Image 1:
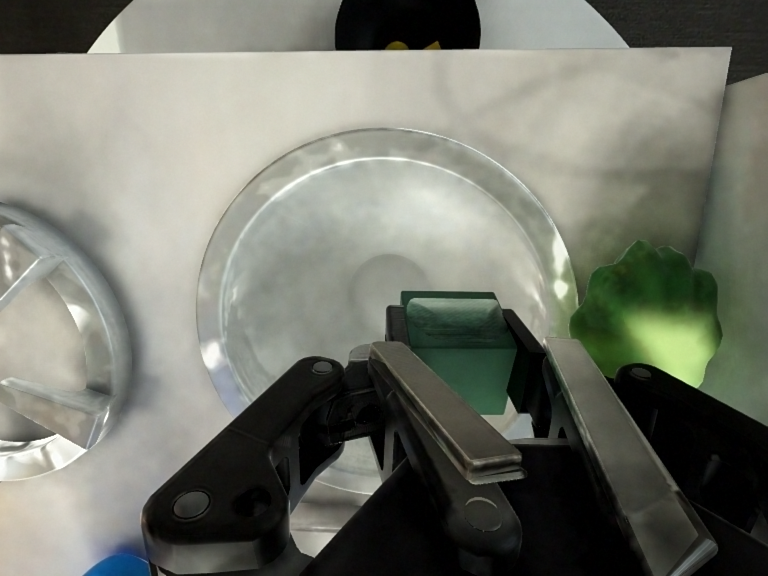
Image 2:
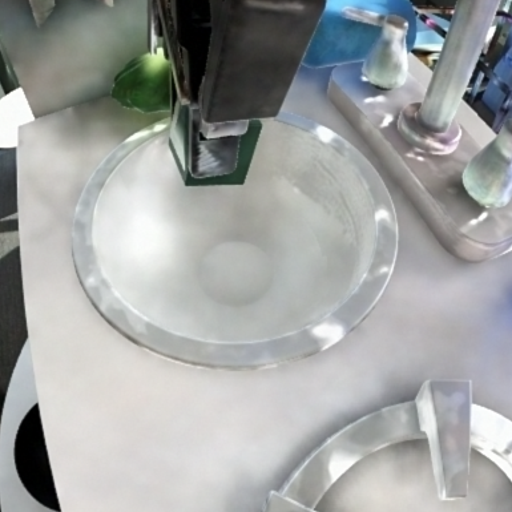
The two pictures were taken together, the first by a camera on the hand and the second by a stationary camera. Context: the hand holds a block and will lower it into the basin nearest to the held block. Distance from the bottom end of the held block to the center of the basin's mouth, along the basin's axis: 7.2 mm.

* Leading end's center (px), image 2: x=204, y=164
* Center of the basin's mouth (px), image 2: x=234, y=205
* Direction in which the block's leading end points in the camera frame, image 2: [-0.21, 0.64, 0.74]
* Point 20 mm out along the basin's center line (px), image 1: x=378, y=347
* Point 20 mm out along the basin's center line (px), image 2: x=233, y=177
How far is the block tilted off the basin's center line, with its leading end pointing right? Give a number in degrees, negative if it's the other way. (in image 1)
-5
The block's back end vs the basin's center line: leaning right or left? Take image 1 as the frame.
Right
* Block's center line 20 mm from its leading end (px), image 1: x=451, y=353
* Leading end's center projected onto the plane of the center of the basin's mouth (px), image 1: x=442, y=317
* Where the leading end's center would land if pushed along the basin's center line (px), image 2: x=205, y=173
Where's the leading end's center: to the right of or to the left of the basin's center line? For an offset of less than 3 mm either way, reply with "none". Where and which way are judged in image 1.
Right
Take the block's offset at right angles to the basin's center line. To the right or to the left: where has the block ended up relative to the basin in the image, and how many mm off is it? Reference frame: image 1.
To the right, 26.0 mm
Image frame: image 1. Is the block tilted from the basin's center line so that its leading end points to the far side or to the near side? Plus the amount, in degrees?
Near side, 17°
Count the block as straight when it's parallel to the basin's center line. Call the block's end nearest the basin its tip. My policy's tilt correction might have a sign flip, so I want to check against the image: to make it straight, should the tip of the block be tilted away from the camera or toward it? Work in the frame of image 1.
The tip should be tilted away from the camera.
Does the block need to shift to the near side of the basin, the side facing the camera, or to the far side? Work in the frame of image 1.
far
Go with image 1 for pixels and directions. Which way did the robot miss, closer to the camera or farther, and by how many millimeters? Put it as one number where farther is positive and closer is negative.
-6.3 mm
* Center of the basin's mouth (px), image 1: x=381, y=330
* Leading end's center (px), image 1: x=443, y=322
